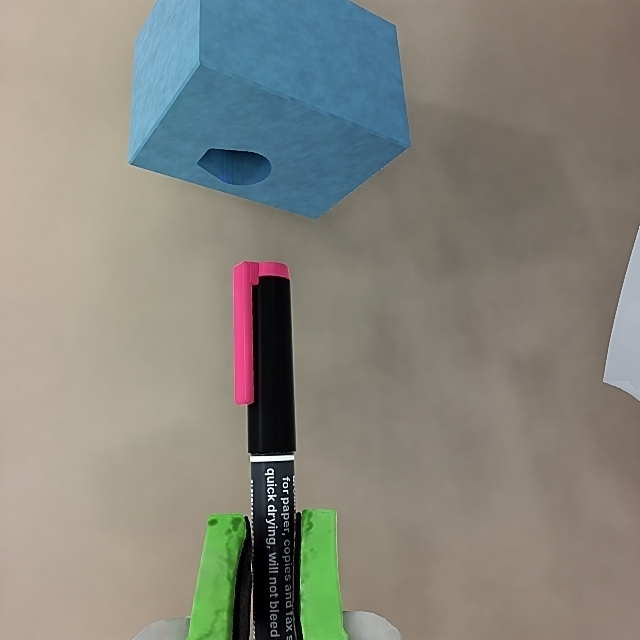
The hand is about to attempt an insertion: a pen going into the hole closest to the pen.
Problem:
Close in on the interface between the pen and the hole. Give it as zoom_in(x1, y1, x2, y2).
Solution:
zoom_in(110, 80, 490, 460)
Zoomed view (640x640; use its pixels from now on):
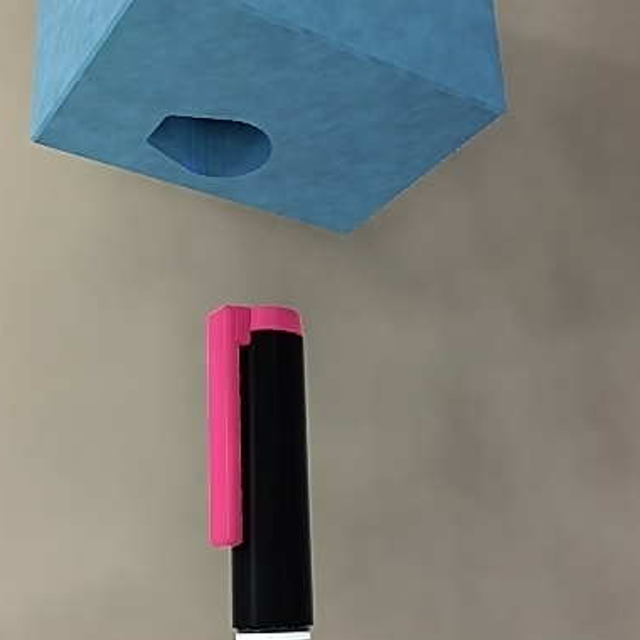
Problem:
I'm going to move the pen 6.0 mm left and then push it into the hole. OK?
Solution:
No. Tilt the pen's back end 10° closer to the camera, pivoting on its leading end. Then make that move, and slide it straight in.
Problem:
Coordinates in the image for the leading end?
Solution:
(256, 313)
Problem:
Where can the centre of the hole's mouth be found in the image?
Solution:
(212, 146)
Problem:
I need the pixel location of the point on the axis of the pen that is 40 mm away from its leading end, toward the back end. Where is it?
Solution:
(262, 594)
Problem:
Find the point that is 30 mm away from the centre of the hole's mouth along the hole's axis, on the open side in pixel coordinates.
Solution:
(214, 324)
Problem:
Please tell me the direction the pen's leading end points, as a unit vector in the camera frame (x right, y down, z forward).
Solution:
[-0.04, -0.98, 0.18]
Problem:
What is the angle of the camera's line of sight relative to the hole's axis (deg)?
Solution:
56°
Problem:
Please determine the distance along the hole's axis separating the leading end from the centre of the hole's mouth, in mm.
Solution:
28.1 mm
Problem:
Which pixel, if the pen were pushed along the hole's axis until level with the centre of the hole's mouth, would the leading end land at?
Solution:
(251, 148)
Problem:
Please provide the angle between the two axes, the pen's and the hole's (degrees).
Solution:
10°
